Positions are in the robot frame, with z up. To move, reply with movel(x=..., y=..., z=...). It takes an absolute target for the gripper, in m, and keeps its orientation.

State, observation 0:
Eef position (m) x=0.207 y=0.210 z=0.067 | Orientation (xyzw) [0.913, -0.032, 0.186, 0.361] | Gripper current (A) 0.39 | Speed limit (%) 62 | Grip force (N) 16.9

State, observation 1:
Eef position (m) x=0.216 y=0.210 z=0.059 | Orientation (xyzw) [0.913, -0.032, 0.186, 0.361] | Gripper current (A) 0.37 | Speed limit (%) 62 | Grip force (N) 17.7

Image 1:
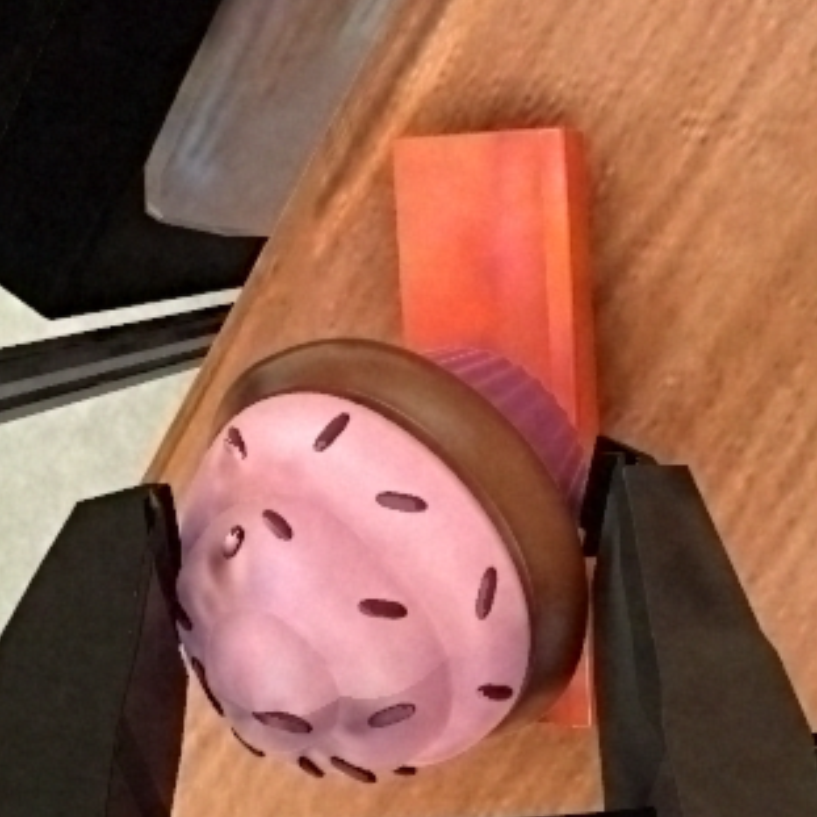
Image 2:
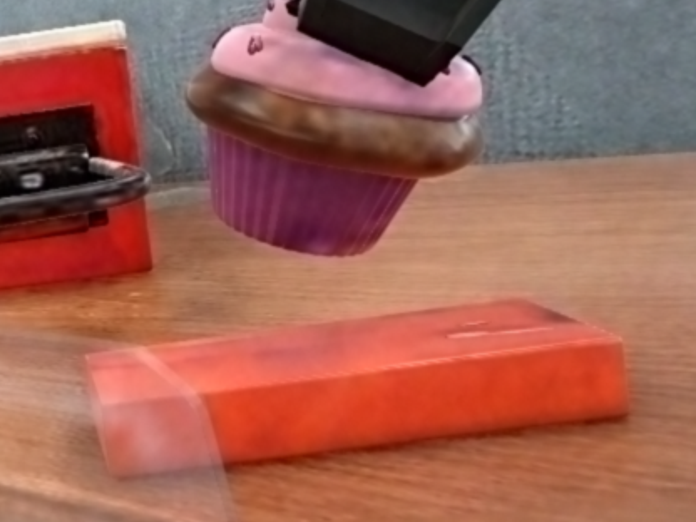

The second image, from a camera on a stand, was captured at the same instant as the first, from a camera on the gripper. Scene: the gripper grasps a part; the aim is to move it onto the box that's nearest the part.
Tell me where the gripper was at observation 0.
x=0.207 y=0.210 z=0.067

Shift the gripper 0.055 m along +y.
movel(x=0.216, y=0.265, z=0.059)
